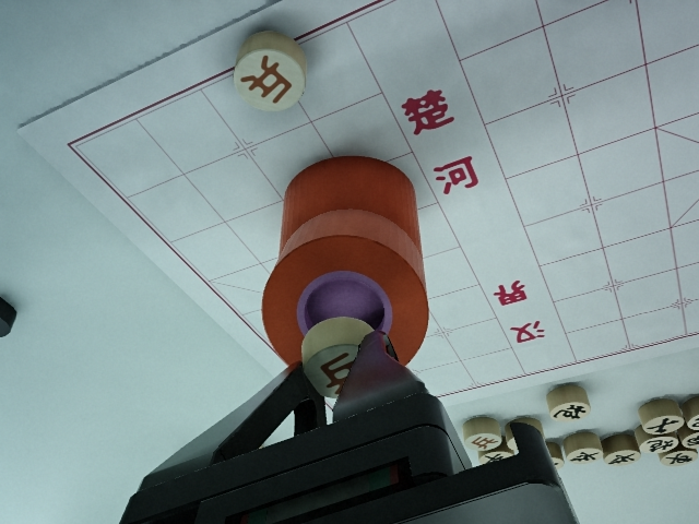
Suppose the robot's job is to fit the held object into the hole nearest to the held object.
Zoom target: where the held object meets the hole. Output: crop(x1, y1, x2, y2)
crop(290, 220, 450, 380)
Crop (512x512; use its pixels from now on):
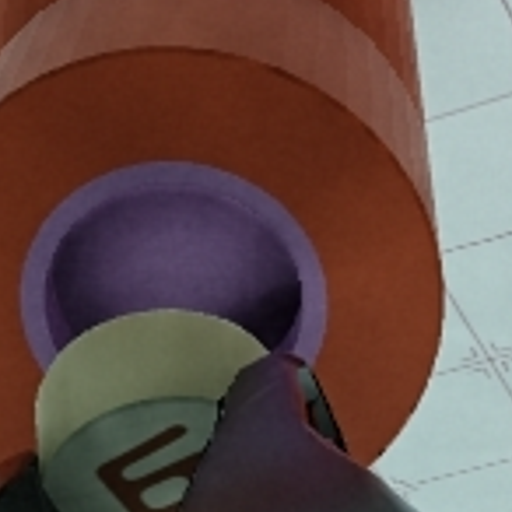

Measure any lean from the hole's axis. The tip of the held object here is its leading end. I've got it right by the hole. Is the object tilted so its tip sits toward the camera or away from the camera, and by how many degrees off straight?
Tip toward the camera, 16.0°

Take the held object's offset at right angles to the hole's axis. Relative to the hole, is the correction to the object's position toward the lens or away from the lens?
Toward the lens

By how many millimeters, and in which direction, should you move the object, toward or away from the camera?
3 mm toward the camera
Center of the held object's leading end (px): (159,396)
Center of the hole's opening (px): (173,305)
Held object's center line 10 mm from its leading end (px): (167,470)
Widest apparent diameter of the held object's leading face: 247 px
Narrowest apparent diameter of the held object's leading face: 175 px
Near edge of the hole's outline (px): (193,186)
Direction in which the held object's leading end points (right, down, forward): [-0.09, -0.61, 0.79]
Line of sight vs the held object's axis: 45.1°

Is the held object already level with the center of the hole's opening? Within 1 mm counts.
No
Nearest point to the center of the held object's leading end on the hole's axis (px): (162,366)
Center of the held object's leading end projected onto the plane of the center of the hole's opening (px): (170,333)
